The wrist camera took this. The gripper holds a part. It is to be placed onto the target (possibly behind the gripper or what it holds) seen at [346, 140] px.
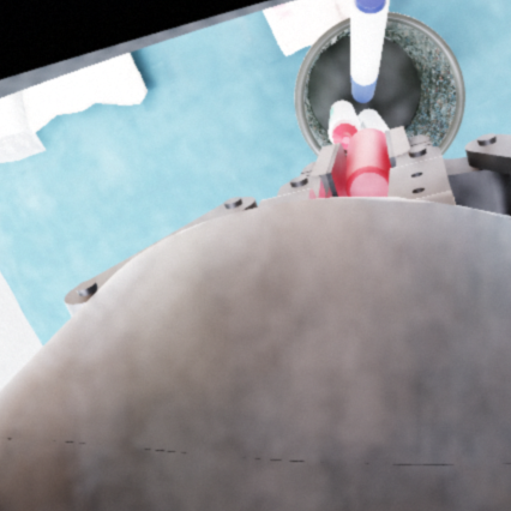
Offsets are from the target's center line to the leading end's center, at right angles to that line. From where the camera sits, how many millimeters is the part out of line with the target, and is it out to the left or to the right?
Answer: 7.7 mm, to the right
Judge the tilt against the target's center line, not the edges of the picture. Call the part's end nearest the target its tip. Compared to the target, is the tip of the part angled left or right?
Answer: Right.
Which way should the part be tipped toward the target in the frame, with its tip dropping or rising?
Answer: dropping
